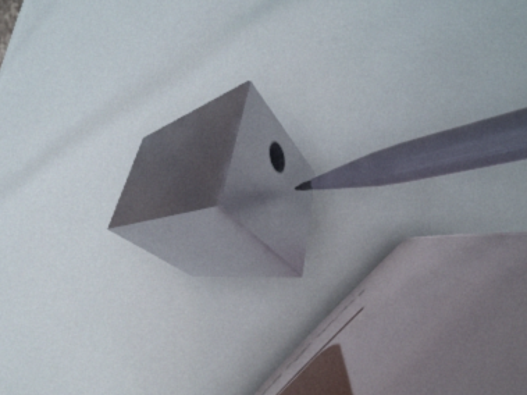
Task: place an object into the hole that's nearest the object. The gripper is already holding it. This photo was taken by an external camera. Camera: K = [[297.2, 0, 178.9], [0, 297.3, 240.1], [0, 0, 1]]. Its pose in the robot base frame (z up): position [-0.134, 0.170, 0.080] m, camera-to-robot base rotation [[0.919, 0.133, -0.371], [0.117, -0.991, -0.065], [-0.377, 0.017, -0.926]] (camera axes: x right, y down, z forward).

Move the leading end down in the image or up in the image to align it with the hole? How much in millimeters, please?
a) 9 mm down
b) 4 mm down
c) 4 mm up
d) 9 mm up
d

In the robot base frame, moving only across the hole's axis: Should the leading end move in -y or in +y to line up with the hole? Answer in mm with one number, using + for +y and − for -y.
+7

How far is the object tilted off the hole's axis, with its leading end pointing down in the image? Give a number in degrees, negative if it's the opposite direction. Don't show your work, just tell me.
+1

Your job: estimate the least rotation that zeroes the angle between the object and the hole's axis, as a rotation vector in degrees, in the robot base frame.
[-1, 5, 0]

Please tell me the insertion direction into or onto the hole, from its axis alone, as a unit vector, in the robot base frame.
[-0.89, -0.21, -0.40]

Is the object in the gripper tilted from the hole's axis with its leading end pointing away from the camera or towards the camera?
Away

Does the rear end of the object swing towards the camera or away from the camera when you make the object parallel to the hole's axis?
Away

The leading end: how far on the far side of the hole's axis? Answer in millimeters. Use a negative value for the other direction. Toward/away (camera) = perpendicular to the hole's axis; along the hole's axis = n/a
+4

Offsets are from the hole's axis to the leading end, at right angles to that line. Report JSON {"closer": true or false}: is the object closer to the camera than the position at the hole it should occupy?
{"closer": false}

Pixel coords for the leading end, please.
(295, 188)

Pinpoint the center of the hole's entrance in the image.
(277, 157)

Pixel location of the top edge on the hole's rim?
(274, 142)

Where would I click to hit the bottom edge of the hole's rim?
(280, 172)

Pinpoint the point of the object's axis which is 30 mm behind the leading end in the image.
(445, 153)

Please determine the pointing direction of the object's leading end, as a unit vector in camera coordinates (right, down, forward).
[-0.62, 0.08, 0.78]

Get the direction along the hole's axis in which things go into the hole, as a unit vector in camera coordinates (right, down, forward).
[-0.69, 0.08, 0.72]

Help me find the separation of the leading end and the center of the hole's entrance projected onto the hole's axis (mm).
1 mm

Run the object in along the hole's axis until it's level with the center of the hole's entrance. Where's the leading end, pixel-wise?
(291, 189)

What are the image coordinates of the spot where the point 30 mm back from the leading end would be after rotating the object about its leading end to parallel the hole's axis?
(447, 156)

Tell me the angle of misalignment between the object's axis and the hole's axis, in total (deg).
5°
